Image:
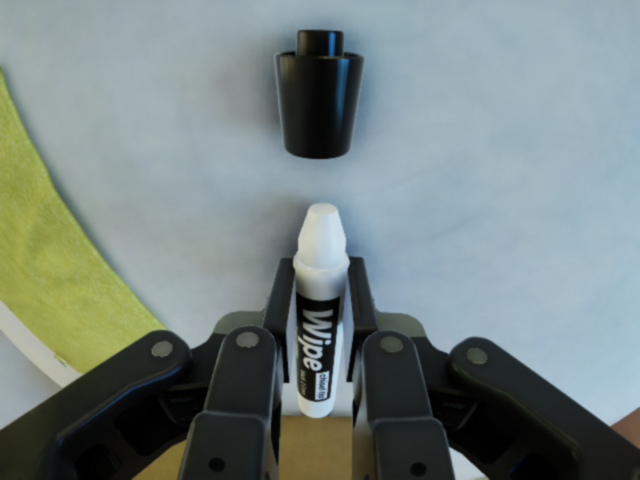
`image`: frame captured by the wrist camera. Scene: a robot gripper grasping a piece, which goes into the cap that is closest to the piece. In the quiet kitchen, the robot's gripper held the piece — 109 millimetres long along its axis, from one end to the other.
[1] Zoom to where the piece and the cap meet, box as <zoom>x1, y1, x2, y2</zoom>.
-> <zoom>190, 80, 440, 330</zoom>
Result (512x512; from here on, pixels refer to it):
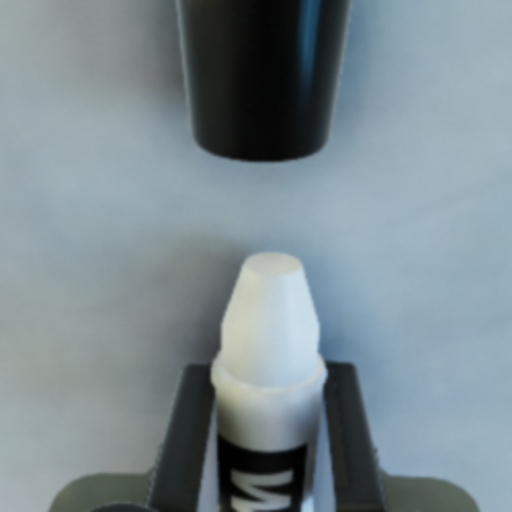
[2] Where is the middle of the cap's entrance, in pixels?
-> (260, 134)
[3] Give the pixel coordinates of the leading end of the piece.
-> (272, 263)
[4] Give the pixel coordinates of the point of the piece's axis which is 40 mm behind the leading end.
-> (265, 473)
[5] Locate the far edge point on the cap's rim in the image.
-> (262, 114)
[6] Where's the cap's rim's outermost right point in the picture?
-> (322, 137)
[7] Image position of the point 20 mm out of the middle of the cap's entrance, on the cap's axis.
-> (257, 272)
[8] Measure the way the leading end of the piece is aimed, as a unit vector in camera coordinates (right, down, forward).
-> [0.03, -0.87, -0.50]
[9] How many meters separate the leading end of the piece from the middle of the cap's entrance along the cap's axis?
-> 0.020 m
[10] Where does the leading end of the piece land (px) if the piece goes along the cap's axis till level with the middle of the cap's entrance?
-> (278, 126)
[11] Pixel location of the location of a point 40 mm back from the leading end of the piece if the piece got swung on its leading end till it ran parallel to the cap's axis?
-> (265, 446)
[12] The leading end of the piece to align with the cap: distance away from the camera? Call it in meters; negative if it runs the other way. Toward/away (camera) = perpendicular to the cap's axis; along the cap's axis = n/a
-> -0.003
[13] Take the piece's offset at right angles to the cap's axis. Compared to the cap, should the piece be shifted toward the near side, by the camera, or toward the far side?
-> Toward the near side, 3 mm.
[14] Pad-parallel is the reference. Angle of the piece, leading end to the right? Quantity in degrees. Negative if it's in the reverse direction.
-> 0
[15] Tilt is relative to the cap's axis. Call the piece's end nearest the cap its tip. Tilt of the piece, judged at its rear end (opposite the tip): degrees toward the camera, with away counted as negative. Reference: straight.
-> 10°
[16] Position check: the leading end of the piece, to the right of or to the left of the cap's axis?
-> Right
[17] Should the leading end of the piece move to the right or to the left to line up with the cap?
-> Left
